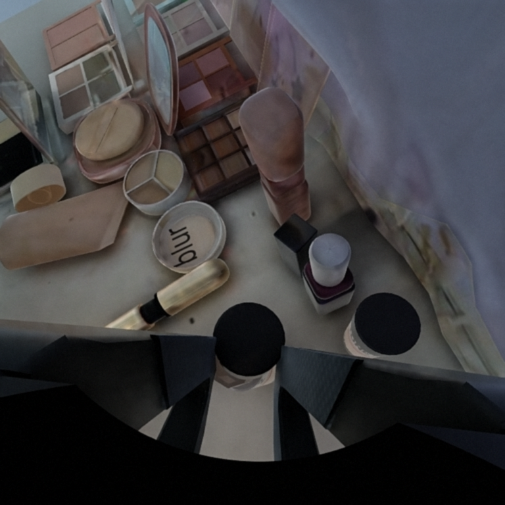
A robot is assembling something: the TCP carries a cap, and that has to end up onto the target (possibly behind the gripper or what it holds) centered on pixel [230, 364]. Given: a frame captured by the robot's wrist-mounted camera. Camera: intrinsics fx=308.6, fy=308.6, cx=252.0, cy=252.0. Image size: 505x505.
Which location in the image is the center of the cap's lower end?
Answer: (247, 346)

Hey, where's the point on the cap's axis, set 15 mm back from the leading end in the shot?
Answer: (249, 337)

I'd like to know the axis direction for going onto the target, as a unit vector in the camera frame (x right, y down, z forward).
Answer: [0.21, 0.34, 0.92]

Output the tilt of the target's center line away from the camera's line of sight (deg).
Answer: 16°

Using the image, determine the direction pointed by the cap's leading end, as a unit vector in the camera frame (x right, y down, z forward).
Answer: [-0.04, 0.43, 0.90]

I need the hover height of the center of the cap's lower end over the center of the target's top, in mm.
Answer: 9.9 mm

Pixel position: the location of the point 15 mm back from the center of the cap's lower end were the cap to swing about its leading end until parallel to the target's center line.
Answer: (235, 342)

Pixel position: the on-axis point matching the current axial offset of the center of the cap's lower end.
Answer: (221, 364)

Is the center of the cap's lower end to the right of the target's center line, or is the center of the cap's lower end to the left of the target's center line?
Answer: Right

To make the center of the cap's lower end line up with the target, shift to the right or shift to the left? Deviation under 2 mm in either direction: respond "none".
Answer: Left

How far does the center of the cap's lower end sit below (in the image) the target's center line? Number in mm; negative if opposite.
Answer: -5.3

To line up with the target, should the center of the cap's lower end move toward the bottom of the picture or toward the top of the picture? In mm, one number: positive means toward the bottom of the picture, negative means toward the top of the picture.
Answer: 5.3

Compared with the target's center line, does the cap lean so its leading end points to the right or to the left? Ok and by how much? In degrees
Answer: Left, 15°

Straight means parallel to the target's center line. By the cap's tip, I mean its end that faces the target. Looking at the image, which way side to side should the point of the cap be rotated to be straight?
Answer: Right

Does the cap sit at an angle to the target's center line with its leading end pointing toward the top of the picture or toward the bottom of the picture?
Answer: Down

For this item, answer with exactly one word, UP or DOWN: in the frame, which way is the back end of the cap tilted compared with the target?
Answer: UP
